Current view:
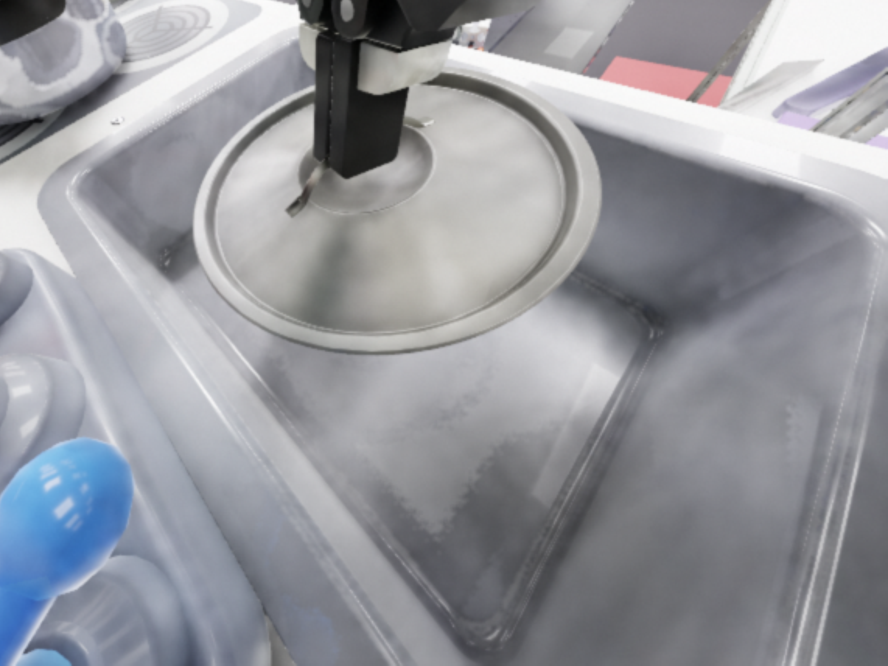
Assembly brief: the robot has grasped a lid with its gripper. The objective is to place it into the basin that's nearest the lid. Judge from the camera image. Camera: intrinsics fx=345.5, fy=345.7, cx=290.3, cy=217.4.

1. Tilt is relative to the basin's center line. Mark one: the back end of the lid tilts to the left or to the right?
left

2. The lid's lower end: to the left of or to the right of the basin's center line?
right

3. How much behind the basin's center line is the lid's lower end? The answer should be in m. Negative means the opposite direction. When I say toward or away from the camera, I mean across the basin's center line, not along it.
-0.0005

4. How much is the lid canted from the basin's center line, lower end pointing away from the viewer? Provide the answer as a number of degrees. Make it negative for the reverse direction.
-2

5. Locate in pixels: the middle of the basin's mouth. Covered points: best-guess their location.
[359, 194]

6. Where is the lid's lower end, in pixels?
[365, 182]

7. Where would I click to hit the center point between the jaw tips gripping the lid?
[355, 159]

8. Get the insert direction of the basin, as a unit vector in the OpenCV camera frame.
[0.17, 0.61, 0.77]

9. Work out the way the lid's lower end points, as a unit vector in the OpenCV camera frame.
[0.28, 0.63, 0.73]

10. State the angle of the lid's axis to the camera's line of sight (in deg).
45 degrees

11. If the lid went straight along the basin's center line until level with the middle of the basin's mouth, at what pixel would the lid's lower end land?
[365, 195]
